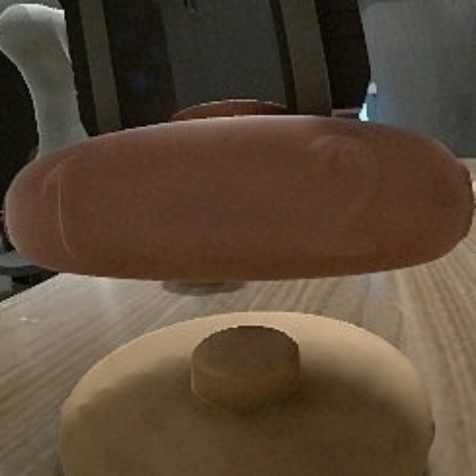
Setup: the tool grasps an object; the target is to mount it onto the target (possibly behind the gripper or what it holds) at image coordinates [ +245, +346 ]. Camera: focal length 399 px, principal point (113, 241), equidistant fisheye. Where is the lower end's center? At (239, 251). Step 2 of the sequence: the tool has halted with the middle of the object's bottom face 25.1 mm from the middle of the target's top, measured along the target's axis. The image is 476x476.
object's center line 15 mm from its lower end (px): (236, 174)
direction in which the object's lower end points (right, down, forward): [0.04, 1.00, 0.05]
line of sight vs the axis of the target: 61°
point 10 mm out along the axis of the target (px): (243, 307)
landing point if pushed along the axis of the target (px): (244, 363)
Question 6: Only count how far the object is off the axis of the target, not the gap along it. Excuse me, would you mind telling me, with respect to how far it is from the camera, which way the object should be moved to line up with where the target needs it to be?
Farther from the camera
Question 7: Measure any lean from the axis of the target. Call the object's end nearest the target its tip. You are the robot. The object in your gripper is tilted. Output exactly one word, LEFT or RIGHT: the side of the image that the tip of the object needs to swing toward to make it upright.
RIGHT
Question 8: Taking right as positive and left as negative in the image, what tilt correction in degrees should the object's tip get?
3°
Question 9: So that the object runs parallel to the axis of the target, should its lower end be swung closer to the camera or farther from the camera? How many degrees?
10° farther
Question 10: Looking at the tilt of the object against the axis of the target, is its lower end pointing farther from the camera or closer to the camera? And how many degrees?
10° closer
